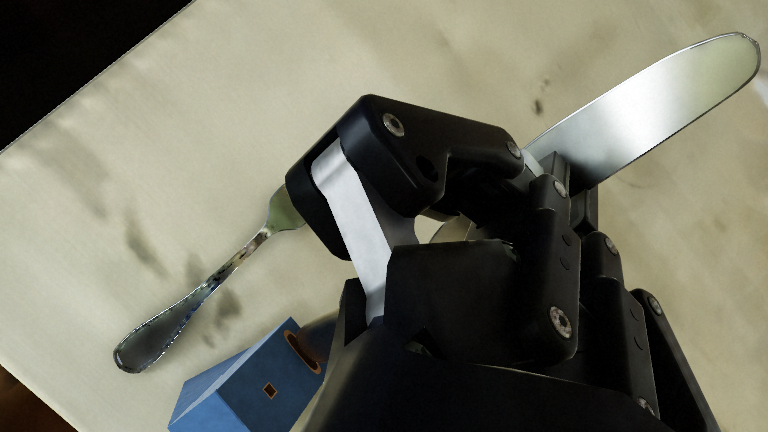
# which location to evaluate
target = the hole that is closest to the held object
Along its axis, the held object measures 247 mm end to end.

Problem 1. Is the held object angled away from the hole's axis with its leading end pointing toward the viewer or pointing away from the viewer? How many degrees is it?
22° away
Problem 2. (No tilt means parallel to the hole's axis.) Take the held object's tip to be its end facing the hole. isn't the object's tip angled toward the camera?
no
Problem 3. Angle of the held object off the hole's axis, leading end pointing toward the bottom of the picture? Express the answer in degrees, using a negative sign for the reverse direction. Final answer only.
-1
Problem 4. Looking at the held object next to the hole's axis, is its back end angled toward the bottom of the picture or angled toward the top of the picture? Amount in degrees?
1° down
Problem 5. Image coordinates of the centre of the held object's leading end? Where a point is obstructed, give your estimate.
(305, 350)
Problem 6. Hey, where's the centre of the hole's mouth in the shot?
(302, 351)
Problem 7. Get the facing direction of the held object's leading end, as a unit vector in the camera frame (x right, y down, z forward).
[-0.54, 0.48, 0.69]
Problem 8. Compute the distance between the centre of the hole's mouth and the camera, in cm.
31.6 cm
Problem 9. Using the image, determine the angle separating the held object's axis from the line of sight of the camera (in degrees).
31
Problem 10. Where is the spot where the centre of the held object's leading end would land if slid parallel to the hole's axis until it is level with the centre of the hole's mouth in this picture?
(302, 352)
